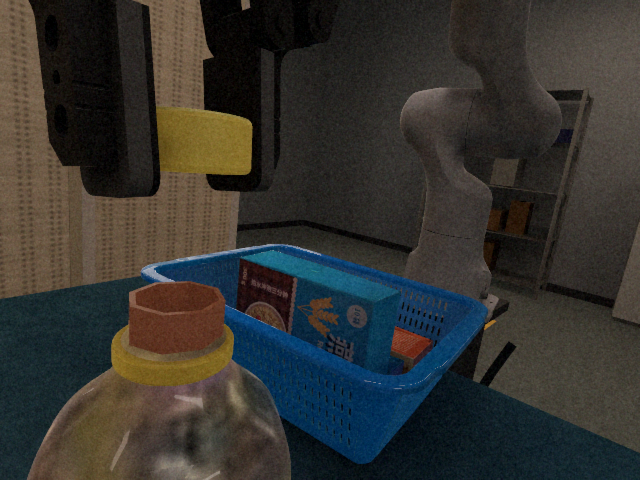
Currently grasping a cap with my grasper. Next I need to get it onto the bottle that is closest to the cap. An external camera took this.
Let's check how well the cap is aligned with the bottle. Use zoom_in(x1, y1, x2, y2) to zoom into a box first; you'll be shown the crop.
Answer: zoom_in(50, 80, 330, 360)
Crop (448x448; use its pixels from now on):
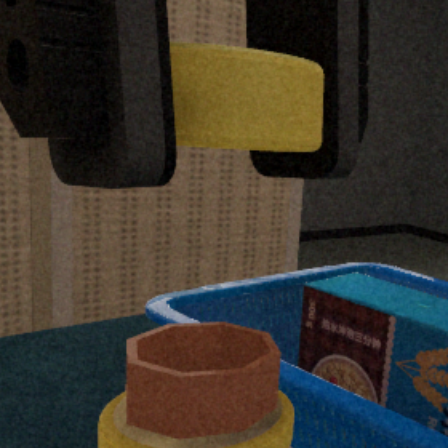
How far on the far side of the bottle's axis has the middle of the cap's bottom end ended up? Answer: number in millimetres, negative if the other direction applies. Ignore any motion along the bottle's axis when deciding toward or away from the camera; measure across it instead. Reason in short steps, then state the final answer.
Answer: Bottom at [227, 146], bottle at [204, 346]
Gap along the axis ≈ 31.8 mm
Pushed straight on, it lands at [218, 335]
Its miss has a component of 10.7 px further from the camera
Scale that way ≈ 2.2 px/mm
Offset = 10.7 / 2.2 = 4.9 mm
=> +4.9
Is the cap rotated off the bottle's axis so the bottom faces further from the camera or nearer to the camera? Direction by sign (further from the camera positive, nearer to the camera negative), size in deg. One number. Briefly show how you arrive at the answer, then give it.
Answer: If it were straight, the cap would be seen about 86° from end-on
It's seen about 88° from end-on
Its top leans 88 - 86 = 2° further from the camera, so its bottom points nearer to the camera
=> -2
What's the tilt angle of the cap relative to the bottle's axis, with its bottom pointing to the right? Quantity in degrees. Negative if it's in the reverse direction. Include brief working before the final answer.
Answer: Bottom at [227, 146]
10 mm back along its center line: [227, 81]
If it were straight, that would be at [230, 81]
The difference has a component of 2.8 px to the left
At about 6.82 px/mm, that's 2.8 / 6.82 = 0.4 mm
Its top leans asin(0.4 / 10) = 2° that way, so its bottom points to the right
=> +2
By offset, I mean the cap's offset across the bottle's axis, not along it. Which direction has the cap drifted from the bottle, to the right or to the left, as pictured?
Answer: It has drifted to the right.
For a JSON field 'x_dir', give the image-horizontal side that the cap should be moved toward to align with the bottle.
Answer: left
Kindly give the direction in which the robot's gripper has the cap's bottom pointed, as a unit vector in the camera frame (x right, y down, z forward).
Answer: [-0.07, 0.98, 0.18]
